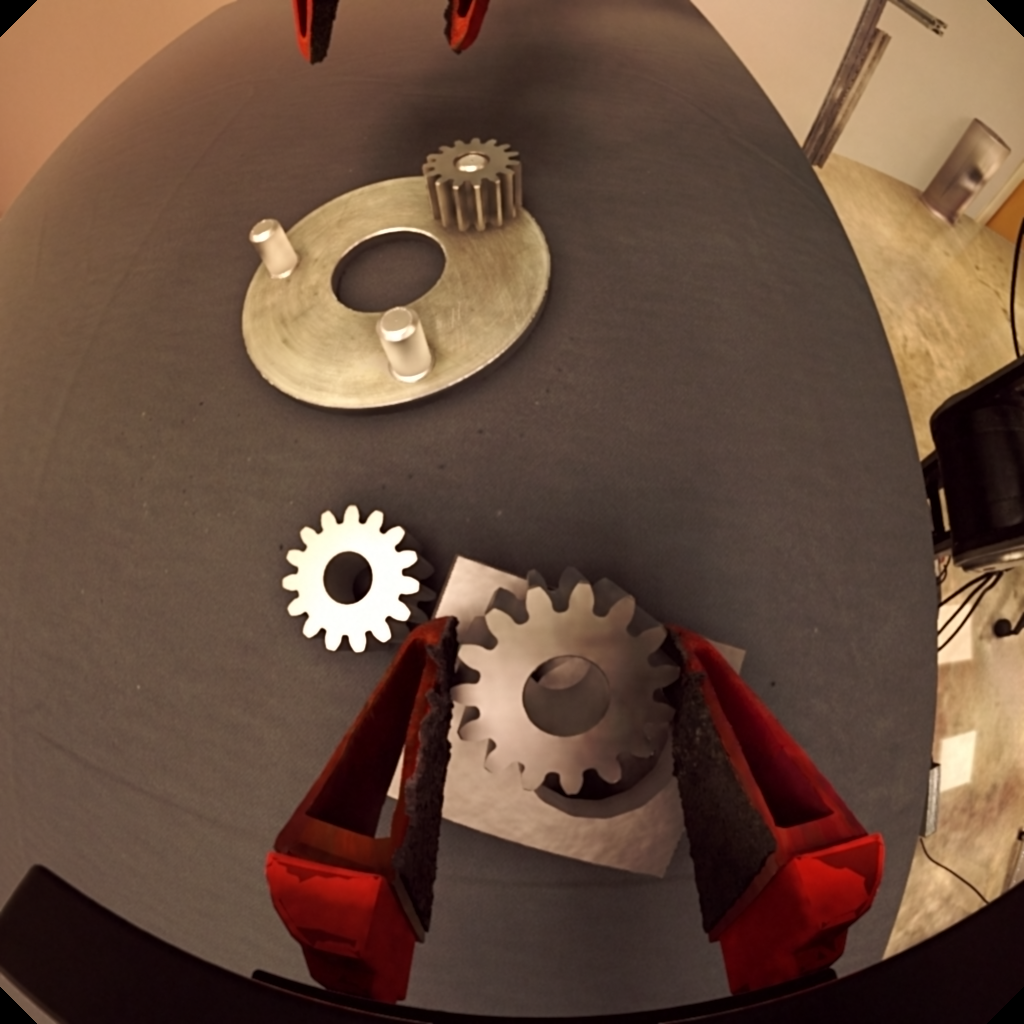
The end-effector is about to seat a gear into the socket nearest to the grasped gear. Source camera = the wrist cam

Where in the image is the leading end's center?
[557, 657]

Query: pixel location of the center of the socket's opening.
[602, 738]

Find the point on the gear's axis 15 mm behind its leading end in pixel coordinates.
[562, 678]

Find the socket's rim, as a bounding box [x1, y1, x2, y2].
[515, 652, 686, 817]

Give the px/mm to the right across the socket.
4.0

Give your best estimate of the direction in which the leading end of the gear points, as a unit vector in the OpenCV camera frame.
[0.03, 0.01, 1.00]

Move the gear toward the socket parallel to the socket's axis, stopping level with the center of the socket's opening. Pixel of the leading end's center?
[555, 656]

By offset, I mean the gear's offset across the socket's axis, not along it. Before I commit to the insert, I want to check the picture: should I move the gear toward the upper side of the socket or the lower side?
Move it toward the lower side in the picture.

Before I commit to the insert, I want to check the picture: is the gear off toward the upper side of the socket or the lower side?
It's off toward the upper side in the picture.

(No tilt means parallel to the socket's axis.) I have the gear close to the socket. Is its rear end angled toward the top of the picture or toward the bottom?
Bottom
